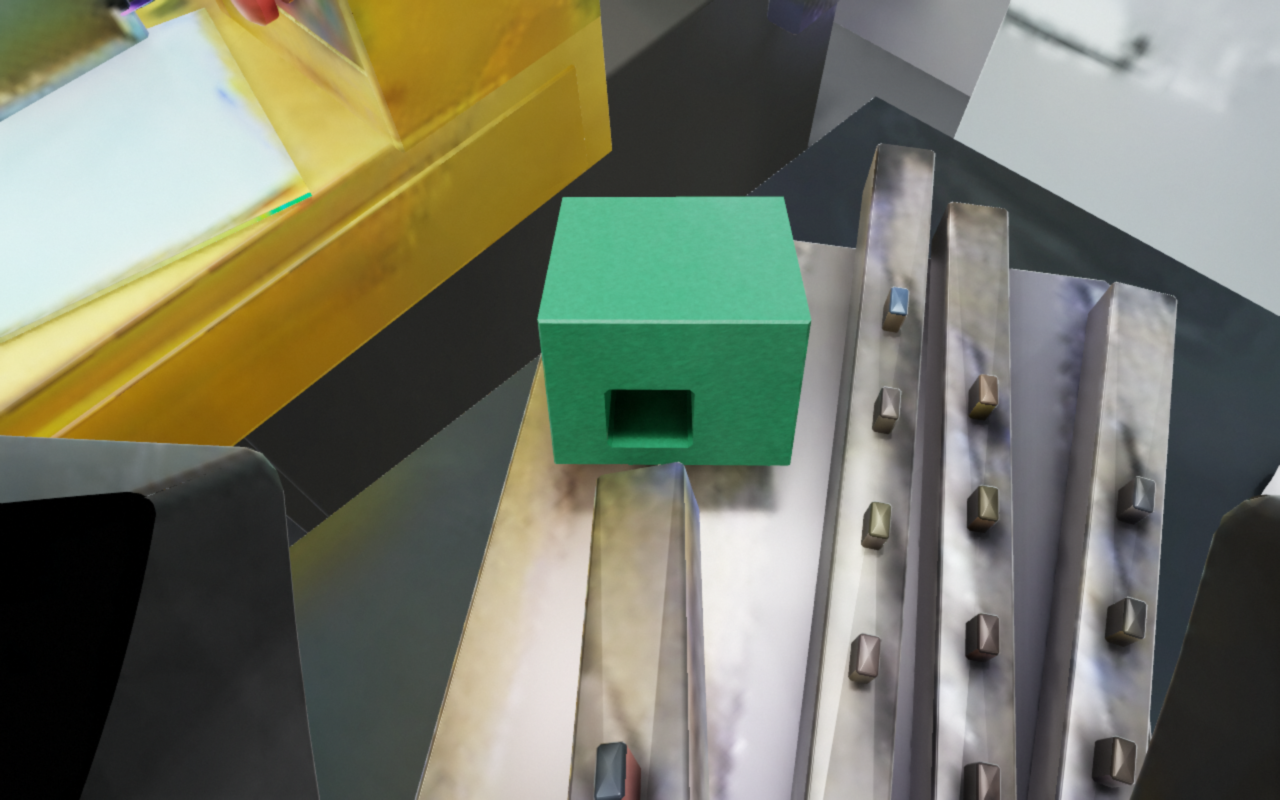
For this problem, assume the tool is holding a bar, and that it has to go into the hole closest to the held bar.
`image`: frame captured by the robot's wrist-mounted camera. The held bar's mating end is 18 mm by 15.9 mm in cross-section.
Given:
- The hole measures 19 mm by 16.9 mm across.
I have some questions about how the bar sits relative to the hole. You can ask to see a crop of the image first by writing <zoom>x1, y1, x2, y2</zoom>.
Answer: <zoom>300, 220, 880, 800</zoom>
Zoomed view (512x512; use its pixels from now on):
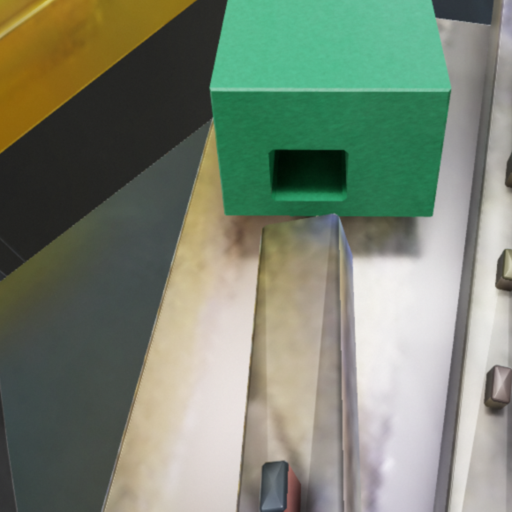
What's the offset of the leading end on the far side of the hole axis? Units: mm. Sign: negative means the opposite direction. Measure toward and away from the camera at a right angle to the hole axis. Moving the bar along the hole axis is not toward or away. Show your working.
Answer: Leading end at [307, 239], hole at [308, 176]
Gap along the axis ≈ 17.0 mm
Pushed straight in, it lands at [309, 189]
Its miss has a component of 13.0 px further from the camera
Scale that way ≈ 2.98 px/mm
Offset = 13.0 / 2.98 = 4.4 mm
Answer: +4.4
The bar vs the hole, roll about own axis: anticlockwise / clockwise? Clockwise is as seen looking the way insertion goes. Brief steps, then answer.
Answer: Across its leading end, its midline runs from [270, 245] to [345, 233]
Matched to the hole, that would run from [268, 239] to [346, 239]
So it's rolled about 15° anticlockwise
Answer: anticlockwise
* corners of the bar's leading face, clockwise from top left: [260, 222], [337, 209], [353, 255], [280, 267]
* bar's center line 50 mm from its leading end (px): [302, 447]
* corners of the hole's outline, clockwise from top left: [268, 149], [348, 149], [346, 201], [271, 200]
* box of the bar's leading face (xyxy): [260, 209, 353, 267]
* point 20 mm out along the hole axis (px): [307, 236]
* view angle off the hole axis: 42°
